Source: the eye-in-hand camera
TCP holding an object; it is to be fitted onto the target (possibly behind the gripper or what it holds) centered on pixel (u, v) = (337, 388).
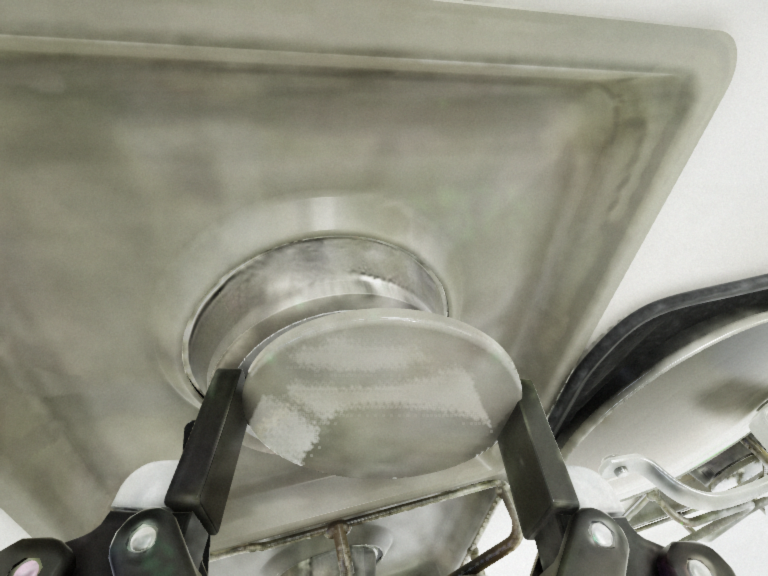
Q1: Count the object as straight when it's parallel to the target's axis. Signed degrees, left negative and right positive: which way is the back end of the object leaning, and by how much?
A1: -15°

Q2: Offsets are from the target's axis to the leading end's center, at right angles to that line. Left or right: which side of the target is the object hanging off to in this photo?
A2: right

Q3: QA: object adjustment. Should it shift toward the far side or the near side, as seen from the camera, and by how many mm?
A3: Far side, 4.8 mm

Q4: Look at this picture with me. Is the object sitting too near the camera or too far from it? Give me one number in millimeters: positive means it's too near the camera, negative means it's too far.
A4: +4.8 mm

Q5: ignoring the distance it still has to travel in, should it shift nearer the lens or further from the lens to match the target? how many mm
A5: further from the lens, 4.8 mm
